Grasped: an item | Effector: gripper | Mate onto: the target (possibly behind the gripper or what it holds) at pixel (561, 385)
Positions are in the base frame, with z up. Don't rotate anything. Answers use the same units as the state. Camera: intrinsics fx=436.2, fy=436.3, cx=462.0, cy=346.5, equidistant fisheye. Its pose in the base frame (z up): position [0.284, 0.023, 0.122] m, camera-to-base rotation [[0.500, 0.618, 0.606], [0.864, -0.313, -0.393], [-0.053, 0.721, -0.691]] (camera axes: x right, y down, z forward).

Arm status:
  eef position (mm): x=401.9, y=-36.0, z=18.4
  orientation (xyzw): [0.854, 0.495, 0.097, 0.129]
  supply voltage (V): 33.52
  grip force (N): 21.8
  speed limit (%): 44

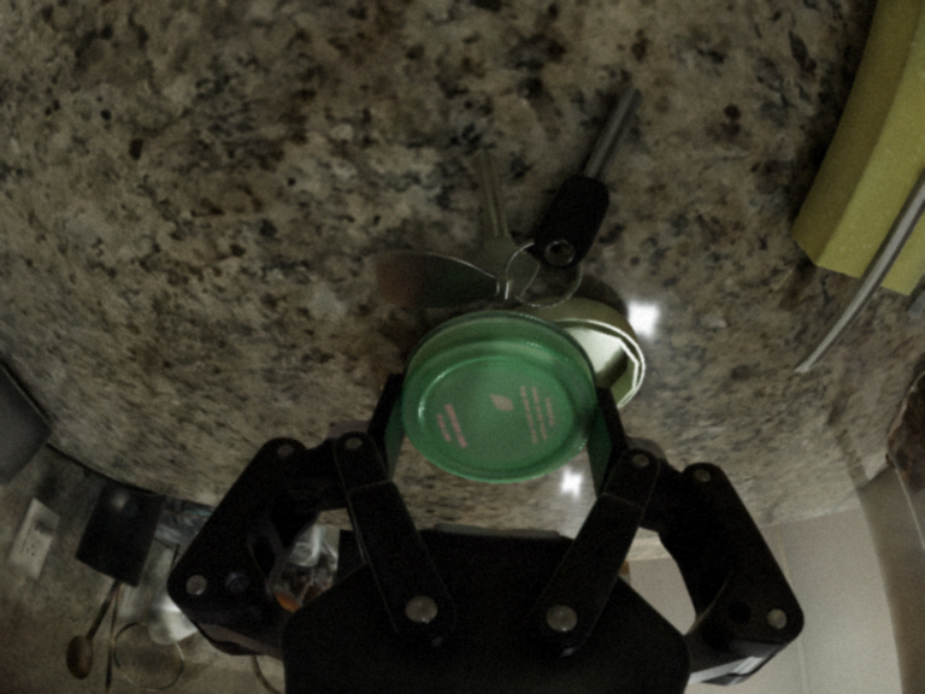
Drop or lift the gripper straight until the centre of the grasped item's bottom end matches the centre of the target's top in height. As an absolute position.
x=401.9, y=-36.0, z=10.0
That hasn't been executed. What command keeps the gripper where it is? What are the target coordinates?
x=401.9, y=-36.0, z=18.4
